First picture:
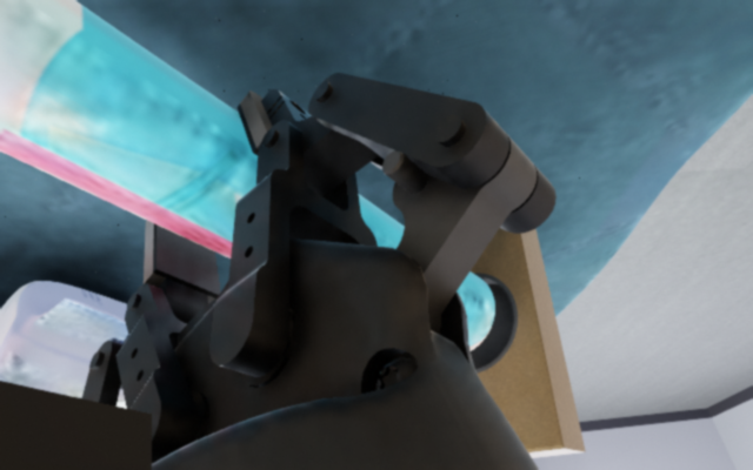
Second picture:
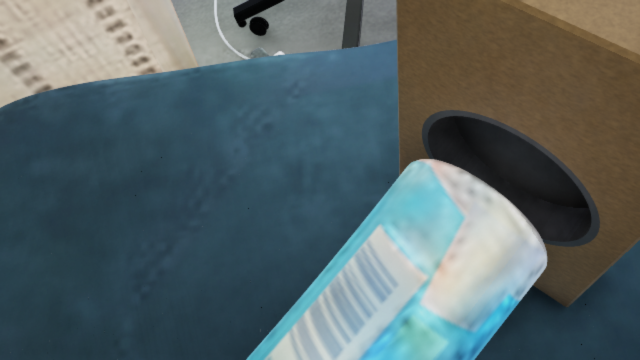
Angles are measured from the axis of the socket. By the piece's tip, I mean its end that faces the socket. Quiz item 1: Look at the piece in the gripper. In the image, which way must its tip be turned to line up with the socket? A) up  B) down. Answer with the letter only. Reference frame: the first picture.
A
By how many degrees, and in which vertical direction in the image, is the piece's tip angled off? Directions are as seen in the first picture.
4° down
